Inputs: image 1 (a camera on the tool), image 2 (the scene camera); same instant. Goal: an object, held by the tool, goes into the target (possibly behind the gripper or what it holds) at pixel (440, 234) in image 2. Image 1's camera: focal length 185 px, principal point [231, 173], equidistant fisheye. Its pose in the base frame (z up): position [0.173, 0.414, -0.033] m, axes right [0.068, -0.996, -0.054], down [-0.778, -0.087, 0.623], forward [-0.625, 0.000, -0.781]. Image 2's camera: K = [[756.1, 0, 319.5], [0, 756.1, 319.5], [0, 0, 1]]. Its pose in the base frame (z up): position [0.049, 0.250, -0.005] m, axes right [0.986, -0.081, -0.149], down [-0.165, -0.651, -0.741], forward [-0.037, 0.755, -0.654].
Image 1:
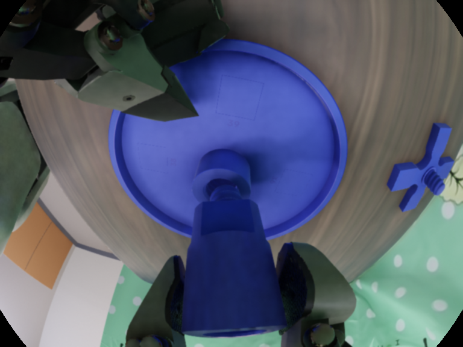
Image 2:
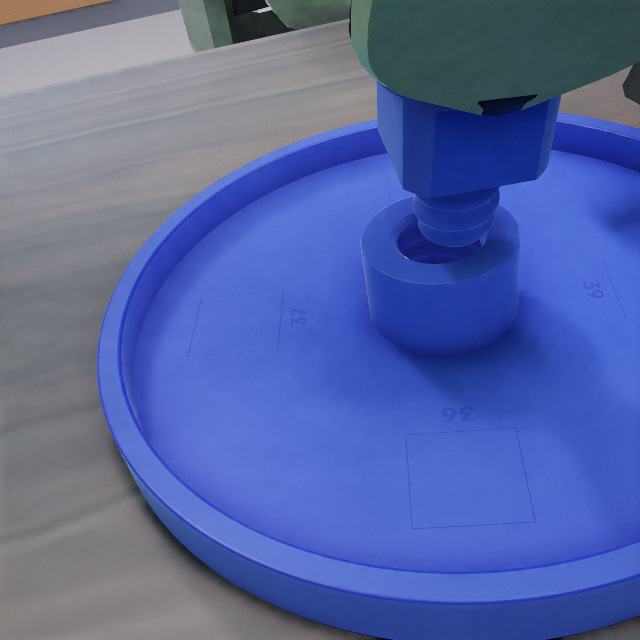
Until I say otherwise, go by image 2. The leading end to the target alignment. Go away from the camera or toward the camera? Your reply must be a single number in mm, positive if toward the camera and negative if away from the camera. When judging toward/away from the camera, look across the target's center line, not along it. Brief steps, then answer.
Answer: Image 2: leading end at [451, 228], target at [440, 234]
Image 1: leading end at [225, 193], target at [221, 192]
Let g be the gap along the axis, d the offset away from image 2's camera, and s the offset to the right in image 2
s ≈ 3.2 mm
In image 2 it looks 1.3 mm out along the axis: 0.81 g + 0.58 d - 0.01 s = 1.3
In image 1 it looks 3.3 mm across the axis (right is positive): -0.99 d + 0.11 s = 3.3
Solving: g = 3.8 mm, d = -3.0 mm
Final answer: -3.0

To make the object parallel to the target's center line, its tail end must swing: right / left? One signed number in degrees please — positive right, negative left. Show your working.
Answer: Leading end at [451, 228]
30 mm back along its center line: [459, 132]
If it were straight, that would be at [447, 126]
The difference has a component of 11.4 px right
At about 4.22 px/mm, that's 11.4 / 4.22 = 2.7 mm
Its tail end leans asin(2.7 / 30) = 5° that way, so its leading end points left
Final answer: -5
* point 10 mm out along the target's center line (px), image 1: [219, 202]
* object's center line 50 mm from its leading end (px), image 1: [229, 256]
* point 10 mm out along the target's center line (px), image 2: [438, 203]
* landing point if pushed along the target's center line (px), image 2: [452, 239]
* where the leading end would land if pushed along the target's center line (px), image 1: [225, 189]

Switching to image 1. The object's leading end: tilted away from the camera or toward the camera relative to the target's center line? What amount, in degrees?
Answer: away, 4 degrees

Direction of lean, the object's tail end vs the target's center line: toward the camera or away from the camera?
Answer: toward
